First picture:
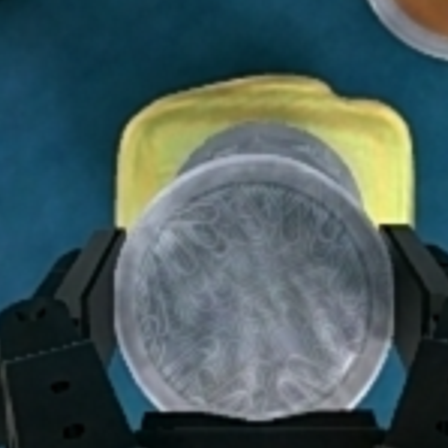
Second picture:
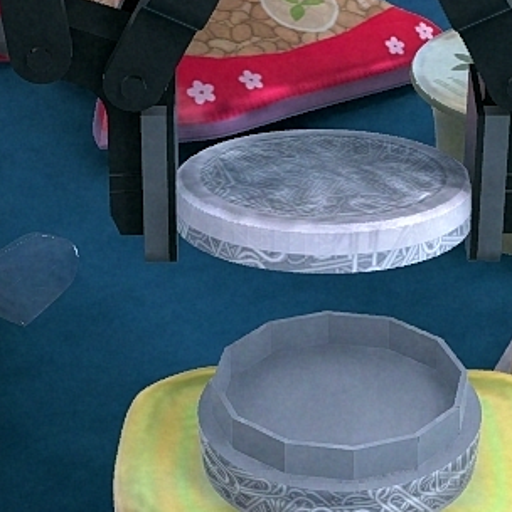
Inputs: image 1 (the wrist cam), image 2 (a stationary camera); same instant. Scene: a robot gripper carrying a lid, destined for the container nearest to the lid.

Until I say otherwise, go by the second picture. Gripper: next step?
Tilt the lid's rear end 8 degrees toward the viewer, pivoting on its leading end. Shift the lid 4.0 mm to the right. Then push it straight on.
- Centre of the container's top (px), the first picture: (265, 231)
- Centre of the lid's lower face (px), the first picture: (253, 288)
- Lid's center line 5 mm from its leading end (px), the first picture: (253, 294)
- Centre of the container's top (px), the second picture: (340, 377)
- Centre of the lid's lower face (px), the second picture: (323, 218)
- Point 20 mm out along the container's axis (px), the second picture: (341, 298)
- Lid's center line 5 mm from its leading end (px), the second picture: (323, 196)
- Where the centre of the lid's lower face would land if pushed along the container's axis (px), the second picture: (322, 376)
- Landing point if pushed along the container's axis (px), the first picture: (251, 231)

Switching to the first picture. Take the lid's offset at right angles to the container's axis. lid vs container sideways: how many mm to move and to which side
4.0 mm, right

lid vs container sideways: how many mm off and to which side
4.0 mm, left

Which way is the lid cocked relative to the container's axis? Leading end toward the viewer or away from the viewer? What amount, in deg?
Away, 8 degrees

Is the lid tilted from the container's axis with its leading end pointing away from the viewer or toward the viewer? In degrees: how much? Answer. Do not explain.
Away, 8 degrees
